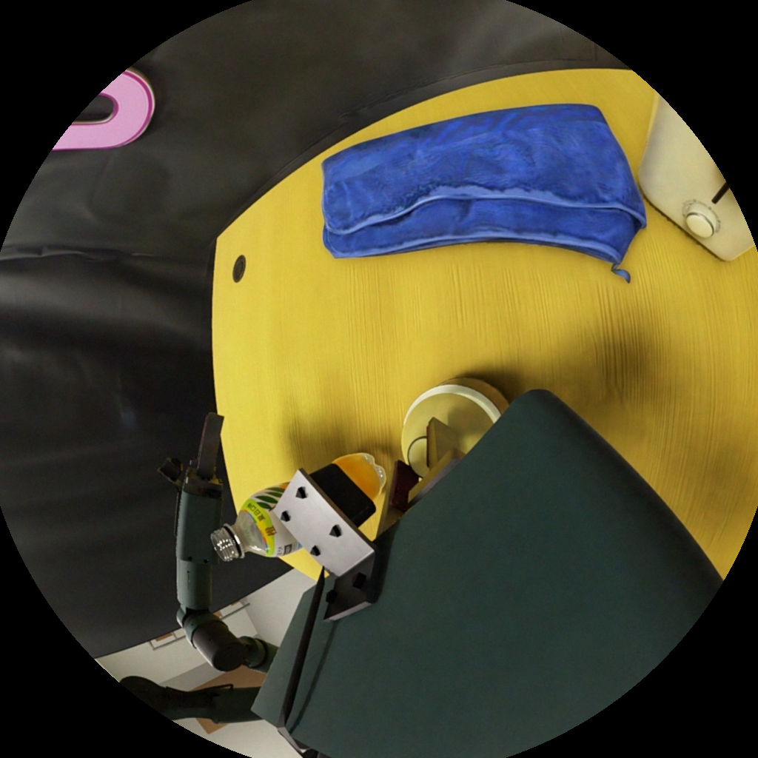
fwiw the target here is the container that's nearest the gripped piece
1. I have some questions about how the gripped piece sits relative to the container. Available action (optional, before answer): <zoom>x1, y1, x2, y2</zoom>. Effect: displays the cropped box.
<zoom>390, 330, 590, 530</zoom>
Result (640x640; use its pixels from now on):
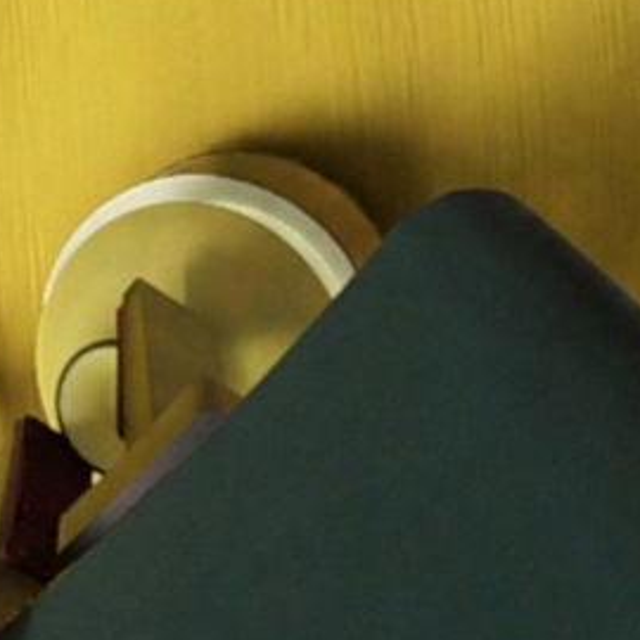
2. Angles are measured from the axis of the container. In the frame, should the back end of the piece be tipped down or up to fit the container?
down
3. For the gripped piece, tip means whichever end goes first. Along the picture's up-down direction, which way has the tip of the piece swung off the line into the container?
Downward
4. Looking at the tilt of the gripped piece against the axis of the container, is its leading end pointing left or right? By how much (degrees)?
Right, 4°
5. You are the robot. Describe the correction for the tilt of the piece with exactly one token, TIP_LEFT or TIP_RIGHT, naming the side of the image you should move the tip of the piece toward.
TIP_LEFT
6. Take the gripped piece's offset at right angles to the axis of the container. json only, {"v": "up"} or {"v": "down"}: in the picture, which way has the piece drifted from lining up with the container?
{"v": "up"}
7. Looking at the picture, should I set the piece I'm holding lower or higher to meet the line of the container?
lower
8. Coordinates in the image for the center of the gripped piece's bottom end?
(184, 373)
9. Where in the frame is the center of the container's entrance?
(198, 355)
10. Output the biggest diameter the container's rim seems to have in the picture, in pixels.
341 px
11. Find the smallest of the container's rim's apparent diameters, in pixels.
315 px
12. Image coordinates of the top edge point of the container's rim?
(207, 180)
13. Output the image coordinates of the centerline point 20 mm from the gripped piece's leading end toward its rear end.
(143, 397)
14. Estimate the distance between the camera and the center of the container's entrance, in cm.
22.1 cm
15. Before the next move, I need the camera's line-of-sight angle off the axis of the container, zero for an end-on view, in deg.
25°
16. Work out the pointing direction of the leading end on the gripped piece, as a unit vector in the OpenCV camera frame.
[0.62, -0.02, 0.79]
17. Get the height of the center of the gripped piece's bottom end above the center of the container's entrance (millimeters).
27.2 mm
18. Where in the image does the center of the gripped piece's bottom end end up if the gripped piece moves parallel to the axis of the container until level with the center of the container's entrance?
(223, 340)
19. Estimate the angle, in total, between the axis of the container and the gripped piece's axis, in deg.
5°
